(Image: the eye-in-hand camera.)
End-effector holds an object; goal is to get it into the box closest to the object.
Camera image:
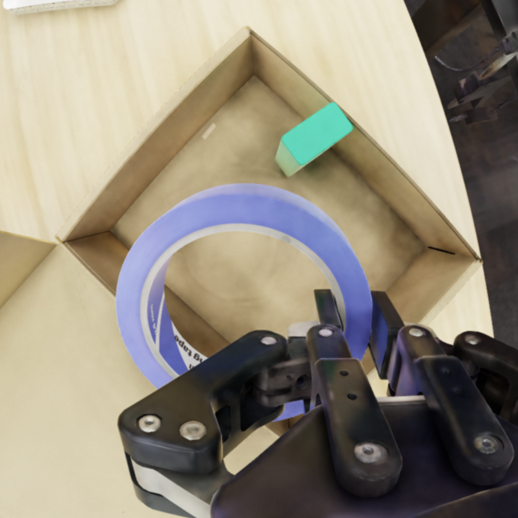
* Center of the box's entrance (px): (271, 250)
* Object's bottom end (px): (246, 298)
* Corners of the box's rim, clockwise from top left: (252, 31), (477, 257), (290, 445), (60, 242)
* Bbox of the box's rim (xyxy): [60, 31, 477, 445]
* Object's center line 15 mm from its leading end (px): (243, 314)
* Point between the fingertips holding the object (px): (347, 310)
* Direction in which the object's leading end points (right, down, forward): [0.00, -0.29, 0.96]

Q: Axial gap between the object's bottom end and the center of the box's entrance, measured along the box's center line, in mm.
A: Can't tell exactly when looking along the axis: about 14 to 34 mm. A side view would settle it.
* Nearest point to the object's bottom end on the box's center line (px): (272, 255)
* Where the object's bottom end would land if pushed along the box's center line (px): (248, 290)

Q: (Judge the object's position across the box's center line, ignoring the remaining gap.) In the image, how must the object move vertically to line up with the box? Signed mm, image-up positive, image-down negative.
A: +19.2 mm

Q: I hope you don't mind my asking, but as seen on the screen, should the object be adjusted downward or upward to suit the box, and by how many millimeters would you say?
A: Upward, 19.2 mm

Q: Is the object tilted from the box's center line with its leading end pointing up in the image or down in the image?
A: Up

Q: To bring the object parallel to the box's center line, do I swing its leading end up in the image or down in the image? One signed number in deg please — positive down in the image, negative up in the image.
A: 11
